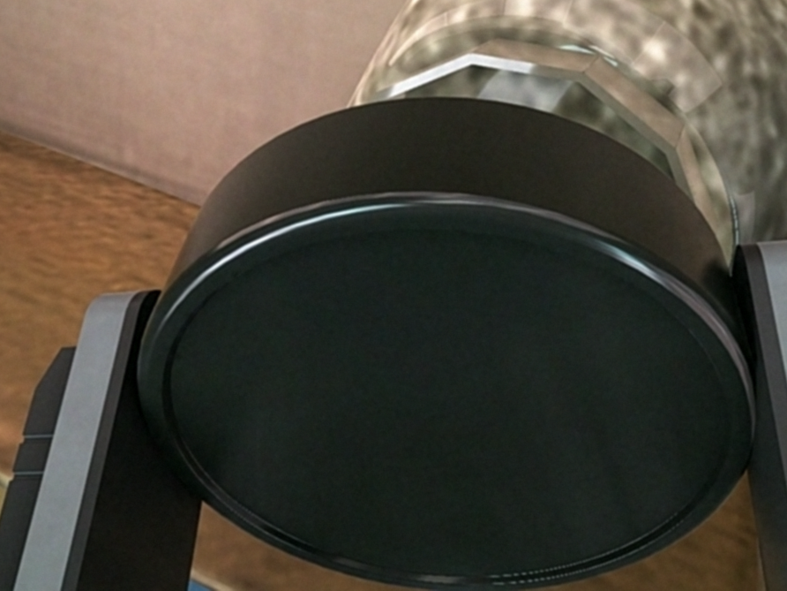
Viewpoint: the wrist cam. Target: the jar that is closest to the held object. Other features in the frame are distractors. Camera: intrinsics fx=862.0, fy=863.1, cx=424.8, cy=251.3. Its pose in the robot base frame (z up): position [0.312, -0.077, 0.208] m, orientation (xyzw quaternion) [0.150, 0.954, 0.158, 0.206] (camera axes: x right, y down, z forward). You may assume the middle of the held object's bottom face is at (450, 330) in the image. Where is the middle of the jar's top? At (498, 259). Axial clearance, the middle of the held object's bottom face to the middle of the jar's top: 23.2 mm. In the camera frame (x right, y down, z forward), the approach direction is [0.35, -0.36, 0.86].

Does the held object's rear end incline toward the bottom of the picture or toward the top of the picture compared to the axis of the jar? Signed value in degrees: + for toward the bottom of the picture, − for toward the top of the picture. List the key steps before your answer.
Leading end at (450, 330)
10 mm back along its center line: (444, 395)
If it were straight, that would be at (421, 370)
The difference has a component of 24.4 px toward the bottom of the picture
At about 7.73 px/mm, that's 24.4 / 7.73 = 3.2 mm
Its rear end leans asin(3.2 / 10) = 19° that way, so its leading end points toward the top of the picture
Answer: 19
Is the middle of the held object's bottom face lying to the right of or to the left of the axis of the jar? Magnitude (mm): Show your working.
Leading end at (450, 330), jar at (498, 259)
Gap along the axis ≈ 23.2 mm
Pushed straight on, it lands at (501, 259)
Its miss has a component of 3.9 px to the right
Scale that way ≈ 6.75 px/mm
Offset = 3.9 / 6.75 = 0.6 mm
Answer: right, 0.6 mm
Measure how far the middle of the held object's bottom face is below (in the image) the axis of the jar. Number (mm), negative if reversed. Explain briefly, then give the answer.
Leading end at (450, 330), jar at (498, 259)
Gap along the axis ≈ 23.2 mm
Pushed straight on, it lands at (501, 259)
Its miss has a component of 0.7 px toward the top of the picture
Scale that way ≈ 6.36 px/mm
Offset = 0.7 / 6.36 = 0.1 mm
Answer: -0.1
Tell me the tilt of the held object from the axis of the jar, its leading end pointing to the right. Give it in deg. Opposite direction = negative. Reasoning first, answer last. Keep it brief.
Leading end at (450, 330)
10 mm back along its center line: (444, 395)
If it were straight, that would be at (421, 370)
The difference has a component of 21.3 px to the right
At about 8.58 px/mm, that's 21.3 / 8.58 = 2.5 mm
Its rear end leans asin(2.5 / 10) = 14° that way, so its leading end points to the left
Answer: -14
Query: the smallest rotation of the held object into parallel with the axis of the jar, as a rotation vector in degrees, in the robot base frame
[23, 7, 0]
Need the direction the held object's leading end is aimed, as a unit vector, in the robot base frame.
[0.11, -0.39, -0.92]
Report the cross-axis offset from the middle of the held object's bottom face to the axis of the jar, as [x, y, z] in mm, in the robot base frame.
[0.6, -0.1, 0.0]
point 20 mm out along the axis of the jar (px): (454, 319)
